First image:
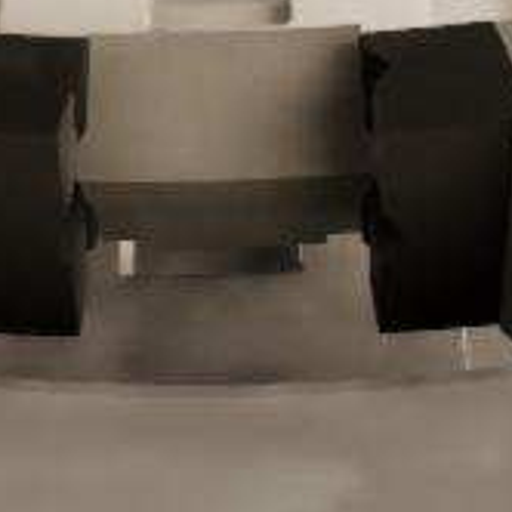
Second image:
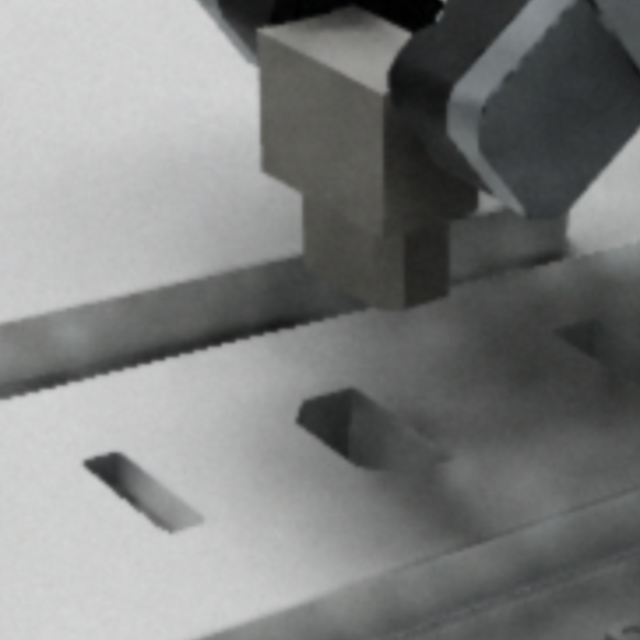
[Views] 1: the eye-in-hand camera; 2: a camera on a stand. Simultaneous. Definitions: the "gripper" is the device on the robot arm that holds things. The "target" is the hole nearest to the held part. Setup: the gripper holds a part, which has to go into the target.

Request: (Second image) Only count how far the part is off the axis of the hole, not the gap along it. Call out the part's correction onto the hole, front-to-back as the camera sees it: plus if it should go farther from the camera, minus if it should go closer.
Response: -3.3 mm

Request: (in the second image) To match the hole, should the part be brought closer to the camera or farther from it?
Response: Closer

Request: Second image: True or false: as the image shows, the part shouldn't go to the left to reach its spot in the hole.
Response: True

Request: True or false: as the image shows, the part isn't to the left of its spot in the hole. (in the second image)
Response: False

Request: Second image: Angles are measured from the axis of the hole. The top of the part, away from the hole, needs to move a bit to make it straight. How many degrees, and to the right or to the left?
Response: 4° to the right

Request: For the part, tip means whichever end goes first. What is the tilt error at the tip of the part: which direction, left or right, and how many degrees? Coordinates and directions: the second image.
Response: Right, 4°

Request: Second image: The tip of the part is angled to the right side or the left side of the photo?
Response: It is angled to the right side.
